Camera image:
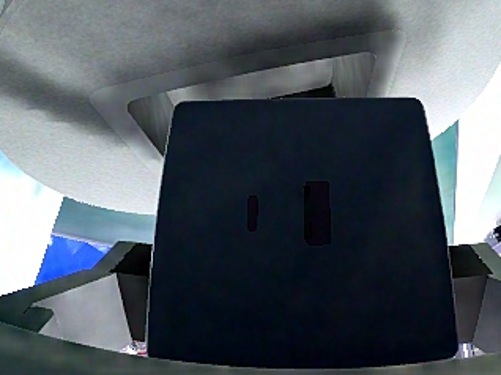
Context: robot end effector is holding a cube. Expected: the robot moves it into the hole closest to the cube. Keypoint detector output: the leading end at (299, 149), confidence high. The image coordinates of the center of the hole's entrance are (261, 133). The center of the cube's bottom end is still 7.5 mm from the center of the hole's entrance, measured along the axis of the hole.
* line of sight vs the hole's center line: 63°
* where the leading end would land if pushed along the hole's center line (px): (293, 126)

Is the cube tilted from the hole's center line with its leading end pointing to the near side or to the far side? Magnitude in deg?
far side, 4°

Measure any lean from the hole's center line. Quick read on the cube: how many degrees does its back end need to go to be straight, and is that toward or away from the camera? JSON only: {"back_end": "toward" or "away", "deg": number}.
{"back_end": "away", "deg": 4}
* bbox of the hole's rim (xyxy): [120, 48, 378, 188]
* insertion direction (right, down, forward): [-0.24, -0.86, 0.45]
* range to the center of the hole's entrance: 11.5 cm
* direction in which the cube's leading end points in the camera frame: [-0.03, -0.85, 0.52]

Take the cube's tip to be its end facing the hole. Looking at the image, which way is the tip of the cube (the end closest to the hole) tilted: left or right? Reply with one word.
right

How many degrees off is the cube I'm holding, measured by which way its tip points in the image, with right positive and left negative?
12°

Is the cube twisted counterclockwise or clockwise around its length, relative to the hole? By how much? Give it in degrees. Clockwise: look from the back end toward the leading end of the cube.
0°
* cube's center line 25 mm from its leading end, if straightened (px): (322, 235)
